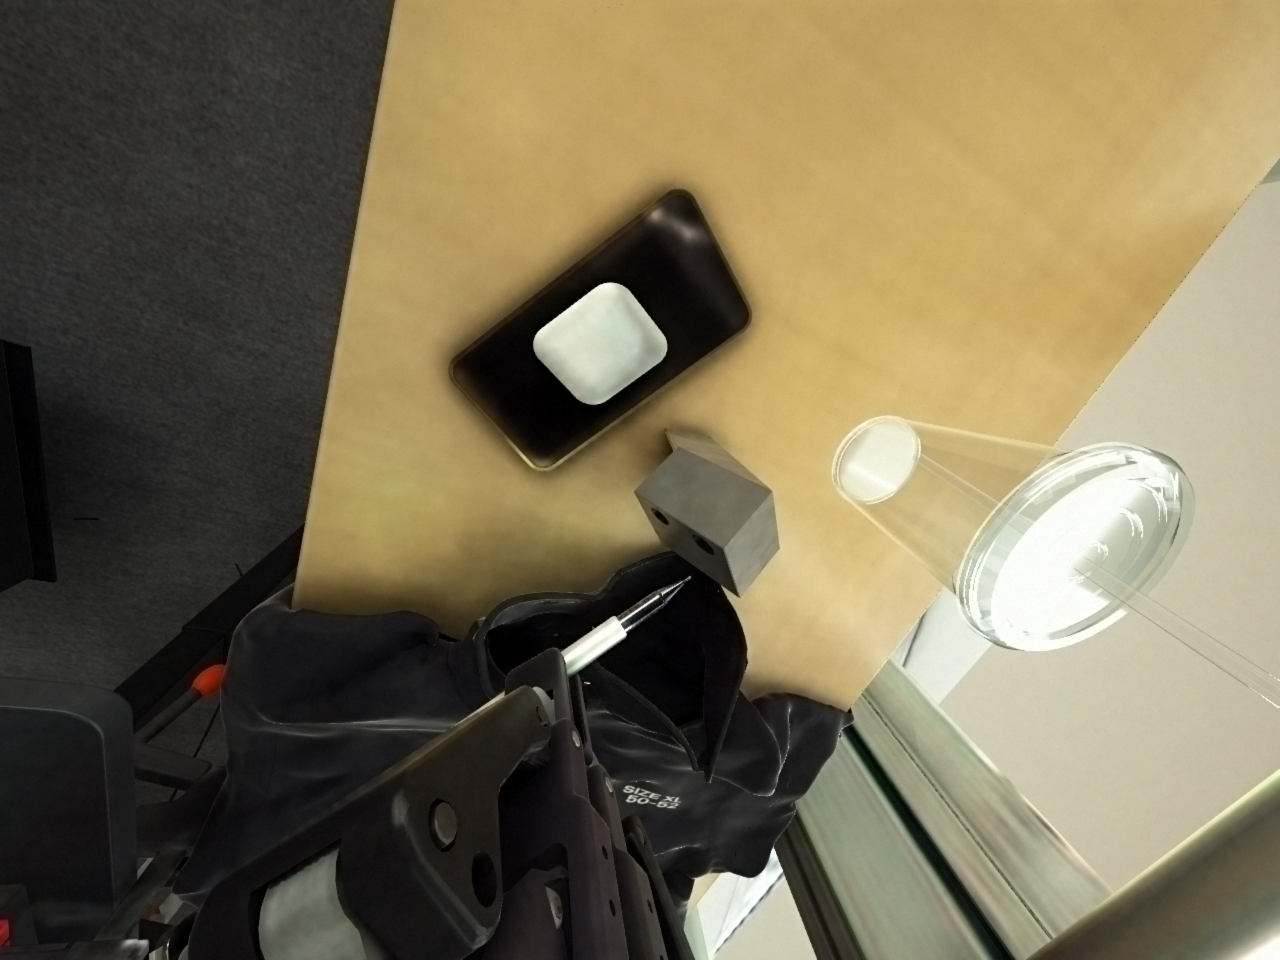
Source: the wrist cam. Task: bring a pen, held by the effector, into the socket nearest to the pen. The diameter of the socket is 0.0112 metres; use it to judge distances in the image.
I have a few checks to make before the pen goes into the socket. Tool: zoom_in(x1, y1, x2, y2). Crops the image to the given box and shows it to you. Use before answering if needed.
zoom_in(620, 510, 760, 650)
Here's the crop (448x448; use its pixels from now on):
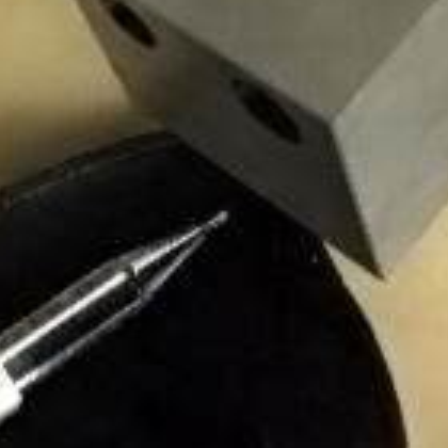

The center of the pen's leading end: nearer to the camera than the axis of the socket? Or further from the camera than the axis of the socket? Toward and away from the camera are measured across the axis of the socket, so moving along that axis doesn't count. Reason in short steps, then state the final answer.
Leading end at [225, 213], socket at [266, 111]
Gap along the axis ≈ 15.6 mm
Pushed straight in, it lands at [300, 127]
Its miss has a component of 10.8 px nearer to the camera
Scale that way ≈ 2.08 px/mm
Offset = 10.8 / 2.08 = 5.2 mm
Answer: nearer

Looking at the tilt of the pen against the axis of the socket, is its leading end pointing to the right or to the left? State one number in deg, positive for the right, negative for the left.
13

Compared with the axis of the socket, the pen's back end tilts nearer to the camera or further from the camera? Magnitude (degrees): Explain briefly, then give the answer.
If it were straight, the pen would be seen about 78° from end-on
It's seen about 78° from end-on
Its back end leans 78 - 78 = 0°
Answer: 0°
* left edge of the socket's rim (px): [235, 84]
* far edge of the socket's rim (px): [259, 120]
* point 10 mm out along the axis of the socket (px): [219, 164]
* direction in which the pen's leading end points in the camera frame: [0.83, -0.51, 0.23]
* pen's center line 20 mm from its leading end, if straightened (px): [123, 332]
